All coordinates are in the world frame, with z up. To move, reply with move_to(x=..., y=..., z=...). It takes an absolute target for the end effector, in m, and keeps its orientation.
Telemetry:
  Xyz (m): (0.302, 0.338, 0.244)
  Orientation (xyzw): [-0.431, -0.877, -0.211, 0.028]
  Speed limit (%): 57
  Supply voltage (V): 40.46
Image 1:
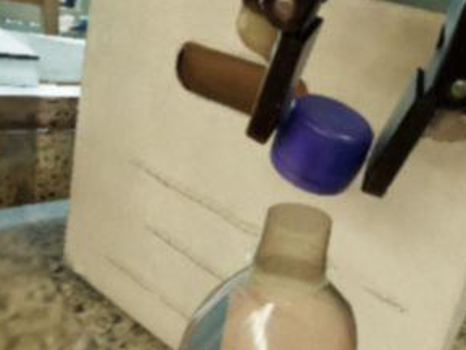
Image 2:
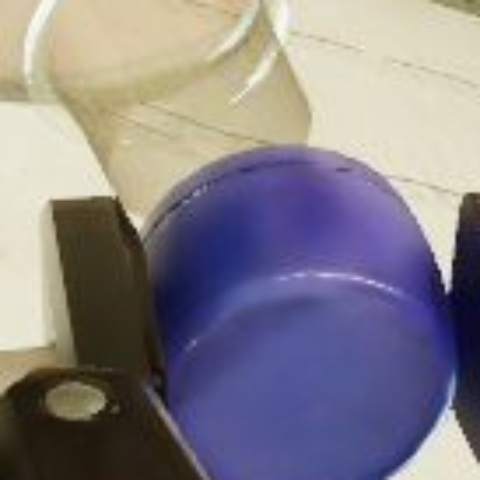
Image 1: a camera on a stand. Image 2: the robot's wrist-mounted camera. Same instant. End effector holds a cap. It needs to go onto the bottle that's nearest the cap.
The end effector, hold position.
move_to(x=0.302, y=0.338, z=0.244)
